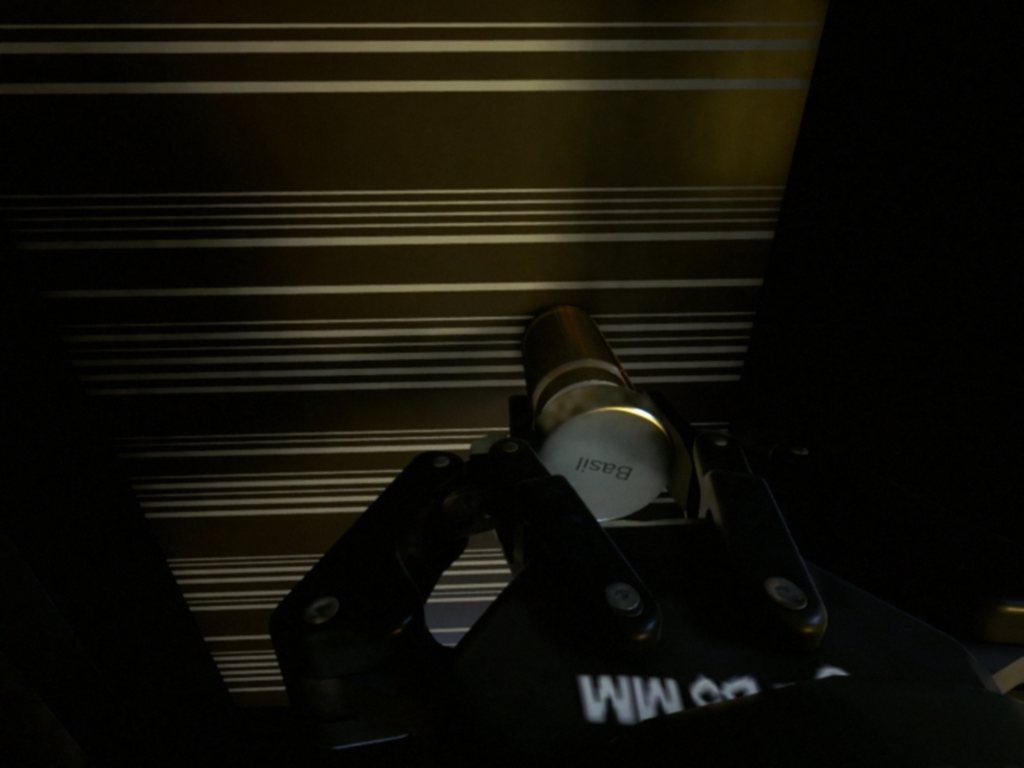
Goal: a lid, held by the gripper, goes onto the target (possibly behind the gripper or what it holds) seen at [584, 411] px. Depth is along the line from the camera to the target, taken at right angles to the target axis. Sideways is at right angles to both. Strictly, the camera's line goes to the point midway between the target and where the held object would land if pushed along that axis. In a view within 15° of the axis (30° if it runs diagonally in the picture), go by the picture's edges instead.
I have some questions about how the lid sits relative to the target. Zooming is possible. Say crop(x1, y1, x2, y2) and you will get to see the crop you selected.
crop(440, 290, 740, 590)
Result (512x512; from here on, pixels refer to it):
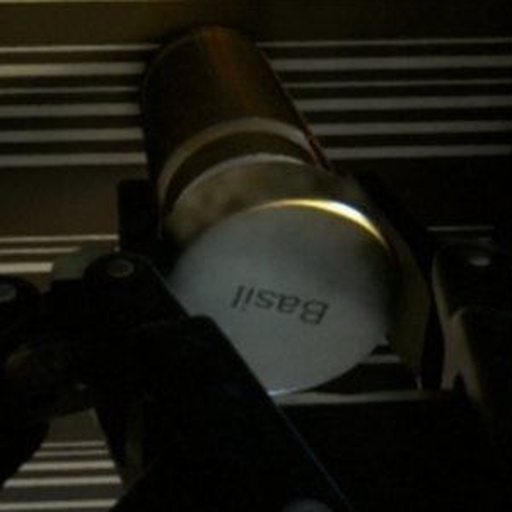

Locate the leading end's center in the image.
(265, 260)

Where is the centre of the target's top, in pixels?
(246, 207)

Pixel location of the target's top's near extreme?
(219, 129)

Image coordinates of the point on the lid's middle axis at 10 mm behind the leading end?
(275, 292)

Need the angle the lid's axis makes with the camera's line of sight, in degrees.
37°

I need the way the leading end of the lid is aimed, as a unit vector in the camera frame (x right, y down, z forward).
[-0.03, -0.46, 0.89]

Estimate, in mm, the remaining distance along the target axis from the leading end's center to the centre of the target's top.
33 mm

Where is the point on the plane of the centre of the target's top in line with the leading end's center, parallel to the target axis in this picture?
(236, 179)

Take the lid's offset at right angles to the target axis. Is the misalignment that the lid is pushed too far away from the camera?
No

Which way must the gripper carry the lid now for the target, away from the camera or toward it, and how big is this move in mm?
Away from the camera, 8 mm.

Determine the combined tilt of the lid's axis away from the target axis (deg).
1°
